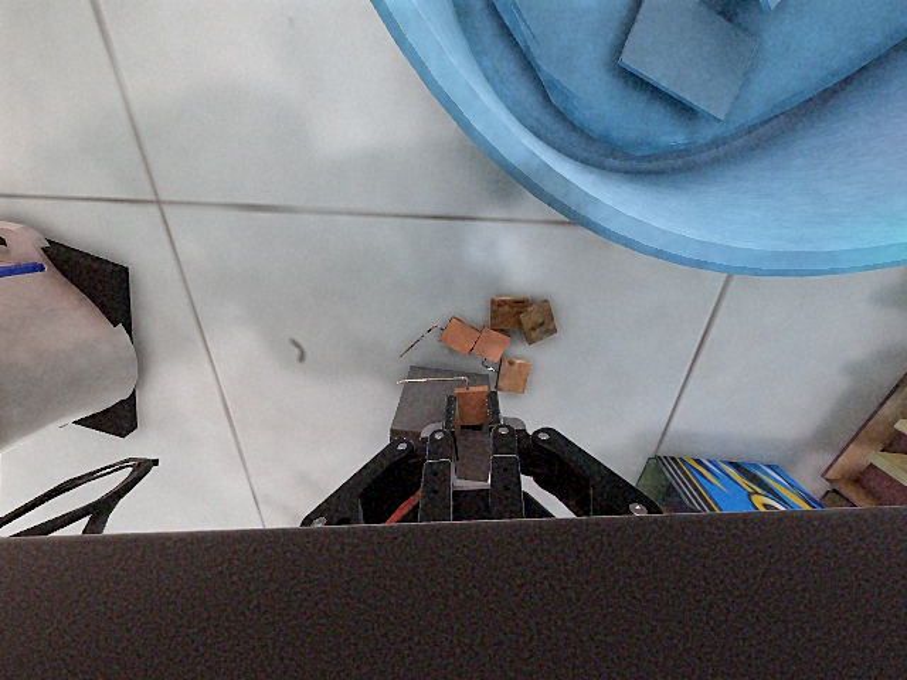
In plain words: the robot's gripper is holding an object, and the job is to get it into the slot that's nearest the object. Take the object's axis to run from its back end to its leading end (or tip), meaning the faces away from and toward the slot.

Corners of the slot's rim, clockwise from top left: (446, 418), (483, 422), (483, 431), (446, 427)
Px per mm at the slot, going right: 1.5
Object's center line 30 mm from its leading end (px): (470, 381)
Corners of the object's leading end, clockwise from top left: (459, 420), (491, 418), (491, 423), (458, 425)
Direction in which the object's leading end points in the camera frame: [0.12, 0.92, 0.38]

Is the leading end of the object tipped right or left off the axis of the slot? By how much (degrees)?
Right, 14°

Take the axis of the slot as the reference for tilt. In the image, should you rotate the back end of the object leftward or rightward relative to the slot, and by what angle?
Rightward, 14°
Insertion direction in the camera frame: [-0.11, 0.90, 0.43]
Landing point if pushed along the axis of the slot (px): (473, 427)
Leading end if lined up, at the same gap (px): (465, 418)
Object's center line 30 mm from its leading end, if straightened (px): (482, 383)
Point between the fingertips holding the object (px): (473, 405)
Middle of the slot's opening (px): (465, 424)
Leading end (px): (474, 421)
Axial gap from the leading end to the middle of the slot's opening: 4.8 mm
